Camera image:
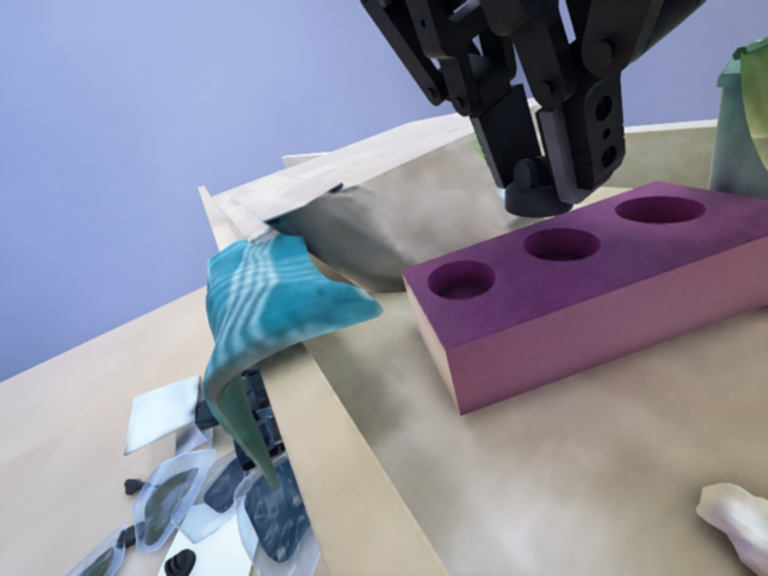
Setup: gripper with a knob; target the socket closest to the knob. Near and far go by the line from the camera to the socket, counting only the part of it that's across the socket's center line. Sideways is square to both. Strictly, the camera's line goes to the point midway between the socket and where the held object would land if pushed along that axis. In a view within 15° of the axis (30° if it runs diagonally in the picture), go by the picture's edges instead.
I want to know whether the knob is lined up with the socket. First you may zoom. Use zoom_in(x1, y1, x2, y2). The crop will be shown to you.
zoom_in(500, 130, 670, 300)
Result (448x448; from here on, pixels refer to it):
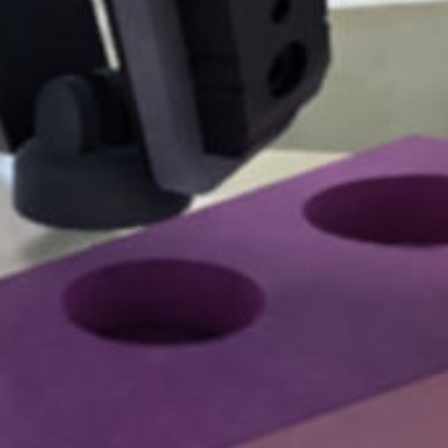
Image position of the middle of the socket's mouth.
(156, 298)
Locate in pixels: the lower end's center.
(98, 203)
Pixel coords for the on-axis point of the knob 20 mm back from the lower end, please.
(106, 75)
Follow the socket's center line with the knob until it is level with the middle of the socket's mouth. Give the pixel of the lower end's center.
(99, 272)
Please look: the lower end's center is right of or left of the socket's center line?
Left
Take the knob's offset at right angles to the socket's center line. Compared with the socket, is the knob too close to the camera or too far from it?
Too far
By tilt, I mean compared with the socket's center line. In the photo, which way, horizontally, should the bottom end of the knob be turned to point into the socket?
Right
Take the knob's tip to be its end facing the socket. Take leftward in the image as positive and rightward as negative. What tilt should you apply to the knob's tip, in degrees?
-4°
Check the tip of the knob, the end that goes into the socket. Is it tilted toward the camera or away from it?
Toward the camera
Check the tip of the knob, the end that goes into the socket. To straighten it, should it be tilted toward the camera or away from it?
Away from it
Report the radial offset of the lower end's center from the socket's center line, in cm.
1.37 cm
